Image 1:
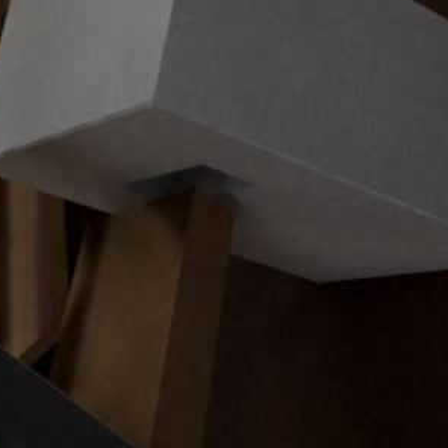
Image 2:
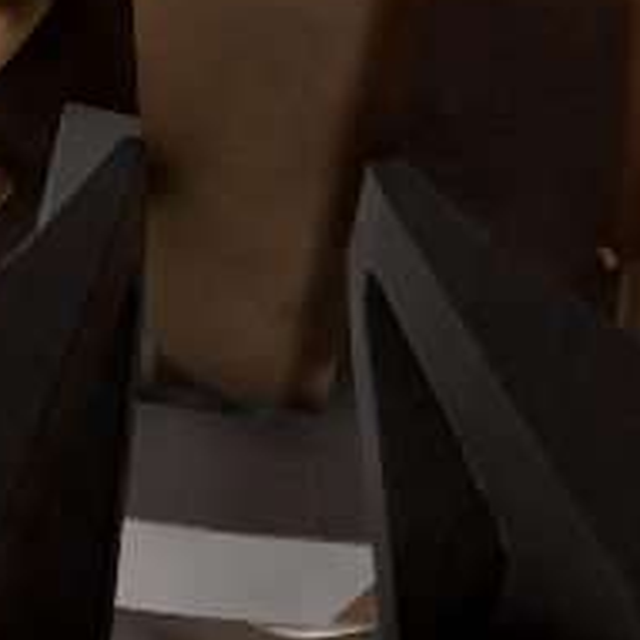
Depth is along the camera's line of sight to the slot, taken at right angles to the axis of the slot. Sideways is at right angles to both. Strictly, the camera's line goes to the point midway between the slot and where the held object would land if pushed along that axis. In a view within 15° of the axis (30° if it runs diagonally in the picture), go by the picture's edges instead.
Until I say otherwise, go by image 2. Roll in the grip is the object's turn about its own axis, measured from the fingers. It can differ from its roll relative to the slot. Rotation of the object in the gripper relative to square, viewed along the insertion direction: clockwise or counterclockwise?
Clockwise
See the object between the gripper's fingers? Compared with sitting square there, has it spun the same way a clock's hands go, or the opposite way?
It has spun the same way as a clock's hands, by 12°.
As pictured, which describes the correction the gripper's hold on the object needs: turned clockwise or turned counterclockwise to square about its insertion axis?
It needs to be turned counterclockwise.
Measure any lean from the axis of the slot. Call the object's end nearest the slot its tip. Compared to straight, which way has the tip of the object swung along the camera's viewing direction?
Away from the camera
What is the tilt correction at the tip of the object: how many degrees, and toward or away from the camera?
14° toward the camera
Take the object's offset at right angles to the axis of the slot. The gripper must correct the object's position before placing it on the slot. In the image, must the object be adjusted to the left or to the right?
To the left
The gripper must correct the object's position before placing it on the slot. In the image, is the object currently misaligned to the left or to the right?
To the right
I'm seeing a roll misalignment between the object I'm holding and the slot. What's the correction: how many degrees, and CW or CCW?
11° CCW
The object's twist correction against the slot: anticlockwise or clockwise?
The twist correction is anticlockwise.
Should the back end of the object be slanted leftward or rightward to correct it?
It should be slanted rightward.
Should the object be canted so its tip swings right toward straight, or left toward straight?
Left
